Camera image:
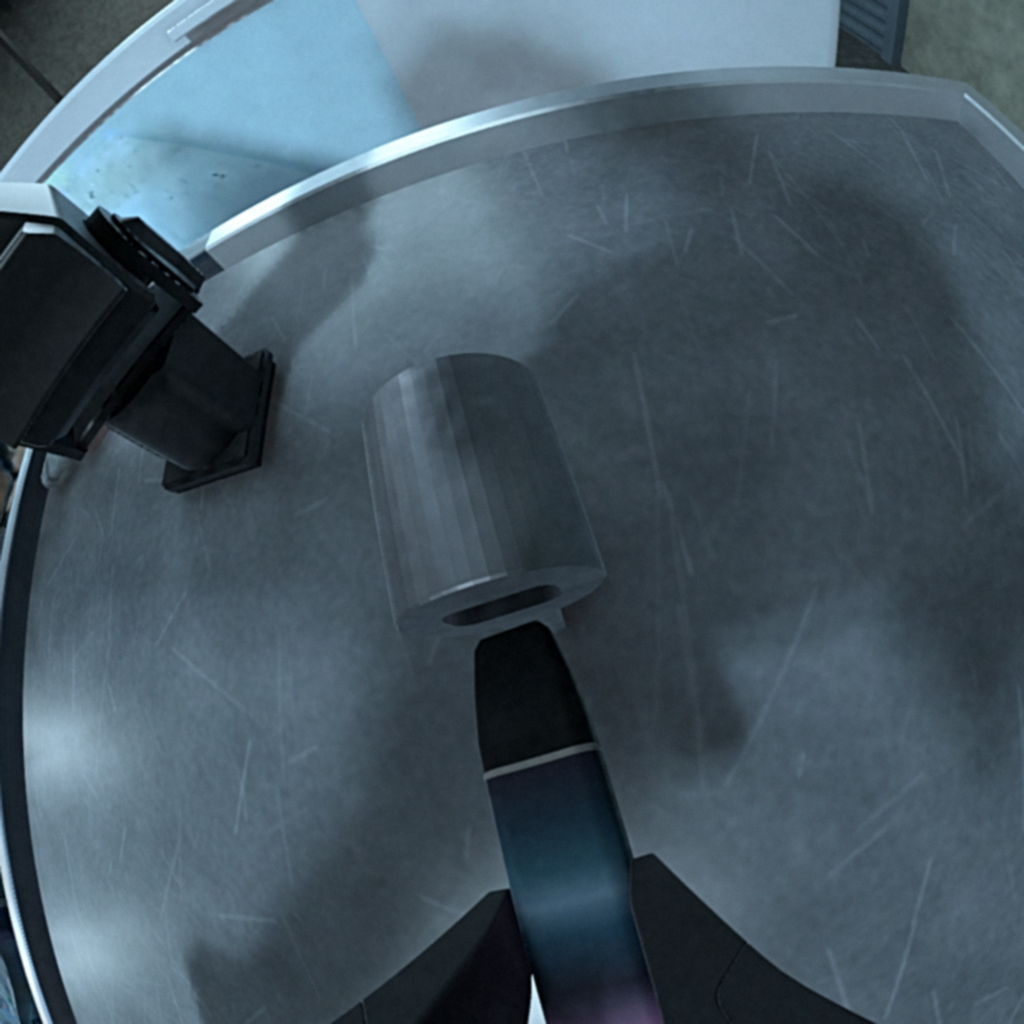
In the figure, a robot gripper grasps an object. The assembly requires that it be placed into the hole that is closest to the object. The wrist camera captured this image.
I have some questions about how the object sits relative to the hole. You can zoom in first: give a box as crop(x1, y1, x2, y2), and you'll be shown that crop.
crop(140, 410, 720, 990)
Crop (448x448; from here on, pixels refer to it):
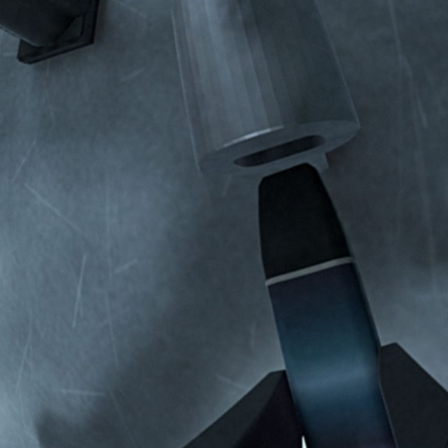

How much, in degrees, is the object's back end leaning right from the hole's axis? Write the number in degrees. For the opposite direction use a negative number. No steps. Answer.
-1

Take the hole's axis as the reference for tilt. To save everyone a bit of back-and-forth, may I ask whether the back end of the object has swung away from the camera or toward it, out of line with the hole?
Toward

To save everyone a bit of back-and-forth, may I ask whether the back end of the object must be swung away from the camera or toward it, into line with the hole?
Away

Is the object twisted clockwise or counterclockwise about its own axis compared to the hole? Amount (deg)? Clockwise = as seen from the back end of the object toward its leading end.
1° counterclockwise

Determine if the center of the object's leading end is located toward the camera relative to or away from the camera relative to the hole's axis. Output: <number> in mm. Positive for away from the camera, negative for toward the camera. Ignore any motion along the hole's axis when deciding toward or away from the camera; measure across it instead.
-4

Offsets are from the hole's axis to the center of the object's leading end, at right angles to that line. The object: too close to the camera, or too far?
Too close

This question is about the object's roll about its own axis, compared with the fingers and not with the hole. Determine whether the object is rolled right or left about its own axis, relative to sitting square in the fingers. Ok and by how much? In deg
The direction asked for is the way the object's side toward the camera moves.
1° left

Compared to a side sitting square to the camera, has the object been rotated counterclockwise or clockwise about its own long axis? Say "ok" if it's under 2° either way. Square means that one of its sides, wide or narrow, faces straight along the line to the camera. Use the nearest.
Counterclockwise

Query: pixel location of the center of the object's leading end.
(286, 172)

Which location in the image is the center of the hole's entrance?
(280, 152)

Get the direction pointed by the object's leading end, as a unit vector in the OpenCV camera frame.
[-0.22, -0.77, 0.60]

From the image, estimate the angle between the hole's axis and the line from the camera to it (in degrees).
77

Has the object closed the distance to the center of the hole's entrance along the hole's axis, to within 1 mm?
No

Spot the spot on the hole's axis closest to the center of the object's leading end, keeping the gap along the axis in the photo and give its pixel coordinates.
(286, 175)

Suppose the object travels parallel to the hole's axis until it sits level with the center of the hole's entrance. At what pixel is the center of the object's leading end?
(279, 149)
